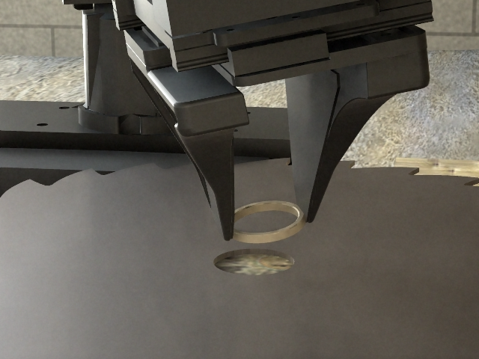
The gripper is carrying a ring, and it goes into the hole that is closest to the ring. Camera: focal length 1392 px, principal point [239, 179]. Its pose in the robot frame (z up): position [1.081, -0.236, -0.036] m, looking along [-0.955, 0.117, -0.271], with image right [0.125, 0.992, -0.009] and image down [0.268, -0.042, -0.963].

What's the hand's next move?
Swing the ring's tail end 7 deg right and 8 deg away from the camera, pivoting on its leading end. Move the ring 4.5 mm left and 4.3 mm toward the camera. Then push it straight in.
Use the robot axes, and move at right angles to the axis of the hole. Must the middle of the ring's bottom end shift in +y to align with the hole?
No
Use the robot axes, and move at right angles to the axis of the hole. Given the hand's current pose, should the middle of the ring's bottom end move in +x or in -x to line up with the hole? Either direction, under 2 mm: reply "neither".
+x
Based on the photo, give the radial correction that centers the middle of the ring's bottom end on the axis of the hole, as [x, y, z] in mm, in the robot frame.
[3.7, -5.1, 0.0]
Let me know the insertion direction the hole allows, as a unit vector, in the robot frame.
[0.00, 0.00, -1.00]
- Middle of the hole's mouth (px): [253, 261]
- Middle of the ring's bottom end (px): [265, 225]
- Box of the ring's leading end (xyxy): [225, 208, 305, 243]
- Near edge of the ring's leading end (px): [266, 243]
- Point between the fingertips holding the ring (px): [268, 227]
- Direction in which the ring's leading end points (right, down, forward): [0.13, 0.91, 0.39]
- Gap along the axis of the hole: 12.8 mm
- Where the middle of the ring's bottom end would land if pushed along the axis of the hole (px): [265, 257]
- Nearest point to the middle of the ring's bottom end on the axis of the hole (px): [253, 229]
